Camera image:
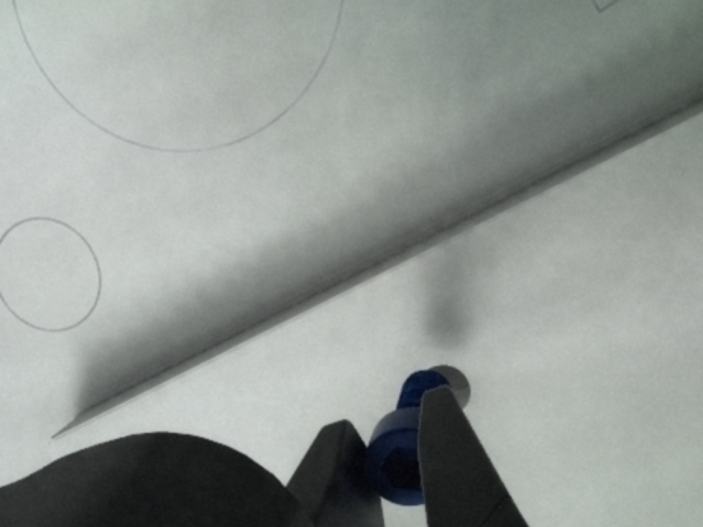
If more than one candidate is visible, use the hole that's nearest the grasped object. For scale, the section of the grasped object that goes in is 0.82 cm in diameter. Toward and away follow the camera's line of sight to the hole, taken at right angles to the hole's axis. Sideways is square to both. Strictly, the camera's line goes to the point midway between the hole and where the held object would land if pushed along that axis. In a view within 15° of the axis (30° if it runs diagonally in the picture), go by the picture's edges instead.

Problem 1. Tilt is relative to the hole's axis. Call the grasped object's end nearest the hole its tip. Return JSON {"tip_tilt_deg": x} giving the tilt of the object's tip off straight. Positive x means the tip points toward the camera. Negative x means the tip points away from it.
{"tip_tilt_deg": 3}
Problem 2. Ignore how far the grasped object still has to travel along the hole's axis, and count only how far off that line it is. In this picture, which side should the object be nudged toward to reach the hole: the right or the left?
It should be nudged toward the right.
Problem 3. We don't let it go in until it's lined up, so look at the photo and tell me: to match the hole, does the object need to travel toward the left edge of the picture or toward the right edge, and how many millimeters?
Toward the right edge, 2 mm
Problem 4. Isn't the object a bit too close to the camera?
Yes
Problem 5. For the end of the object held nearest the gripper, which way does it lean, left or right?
right
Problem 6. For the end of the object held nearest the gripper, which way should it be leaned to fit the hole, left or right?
left
